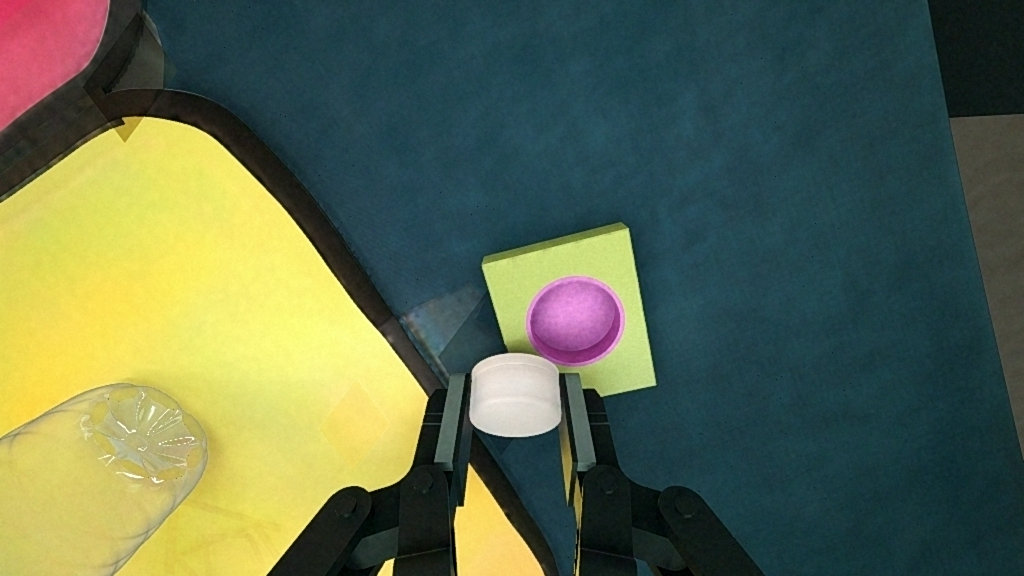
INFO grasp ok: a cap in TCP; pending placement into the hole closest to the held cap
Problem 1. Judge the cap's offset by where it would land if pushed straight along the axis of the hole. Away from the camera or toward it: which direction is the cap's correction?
Toward the camera.
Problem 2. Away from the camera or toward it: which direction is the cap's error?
Away from the camera.
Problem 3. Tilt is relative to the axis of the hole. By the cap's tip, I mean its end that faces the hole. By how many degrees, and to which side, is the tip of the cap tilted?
3° to the right
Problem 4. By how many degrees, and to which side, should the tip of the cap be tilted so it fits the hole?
3° to the left
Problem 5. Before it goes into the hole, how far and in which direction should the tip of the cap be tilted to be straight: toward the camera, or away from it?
31° away from the camera
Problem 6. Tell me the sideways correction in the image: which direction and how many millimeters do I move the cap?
Right, 24.5 mm
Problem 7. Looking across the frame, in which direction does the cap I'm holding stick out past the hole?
To the left.
